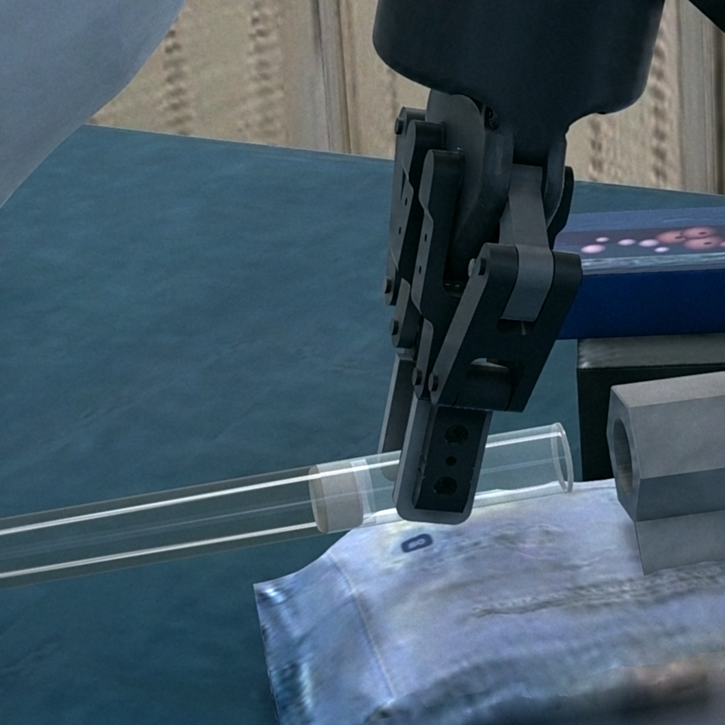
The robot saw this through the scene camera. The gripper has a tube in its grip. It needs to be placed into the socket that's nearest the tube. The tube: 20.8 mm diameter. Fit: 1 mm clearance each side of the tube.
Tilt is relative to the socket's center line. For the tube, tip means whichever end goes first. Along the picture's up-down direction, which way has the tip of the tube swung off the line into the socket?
Upward
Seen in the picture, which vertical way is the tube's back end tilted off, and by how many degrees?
Down, 2°
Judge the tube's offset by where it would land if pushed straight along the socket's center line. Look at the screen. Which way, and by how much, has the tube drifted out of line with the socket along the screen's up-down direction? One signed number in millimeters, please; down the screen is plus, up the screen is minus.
-1.6 mm
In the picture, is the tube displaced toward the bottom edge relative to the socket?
No
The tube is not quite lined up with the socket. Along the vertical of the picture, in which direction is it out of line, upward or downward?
Upward
